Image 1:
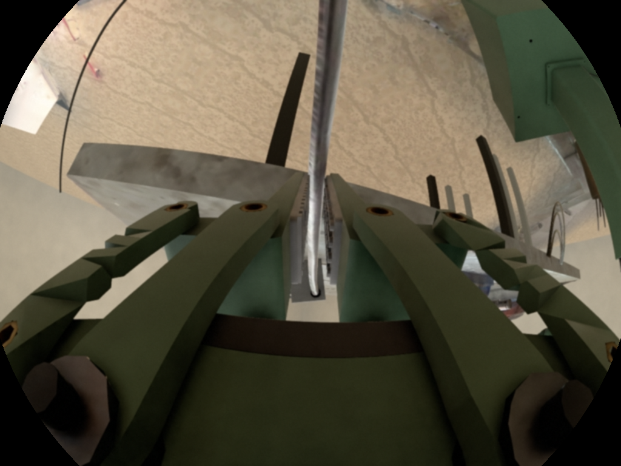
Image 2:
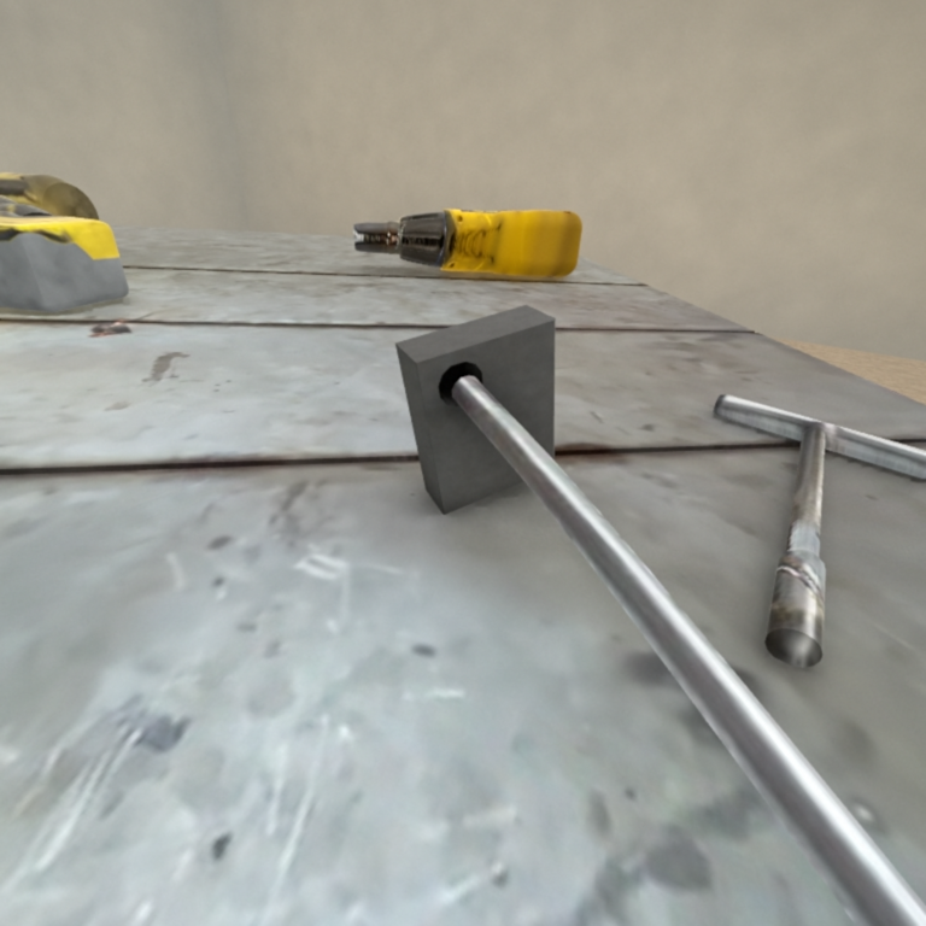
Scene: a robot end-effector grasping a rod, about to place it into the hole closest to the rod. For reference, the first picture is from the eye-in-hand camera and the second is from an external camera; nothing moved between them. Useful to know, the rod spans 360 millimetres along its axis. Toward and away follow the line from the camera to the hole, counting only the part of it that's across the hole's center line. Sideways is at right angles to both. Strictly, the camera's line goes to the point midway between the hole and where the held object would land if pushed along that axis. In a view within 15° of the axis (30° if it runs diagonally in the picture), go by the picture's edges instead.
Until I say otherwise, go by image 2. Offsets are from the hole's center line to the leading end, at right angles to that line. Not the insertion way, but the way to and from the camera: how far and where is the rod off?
1.0 mm too far from the camera
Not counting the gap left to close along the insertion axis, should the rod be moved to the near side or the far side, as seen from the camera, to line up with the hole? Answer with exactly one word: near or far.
near
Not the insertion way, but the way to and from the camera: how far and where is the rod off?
1.0 mm too far from the camera
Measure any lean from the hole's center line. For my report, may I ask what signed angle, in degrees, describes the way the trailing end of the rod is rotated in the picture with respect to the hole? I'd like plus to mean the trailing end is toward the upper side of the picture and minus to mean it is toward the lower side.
-8°
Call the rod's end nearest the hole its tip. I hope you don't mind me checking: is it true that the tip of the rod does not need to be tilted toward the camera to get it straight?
Yes
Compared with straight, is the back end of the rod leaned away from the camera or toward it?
Away from the camera
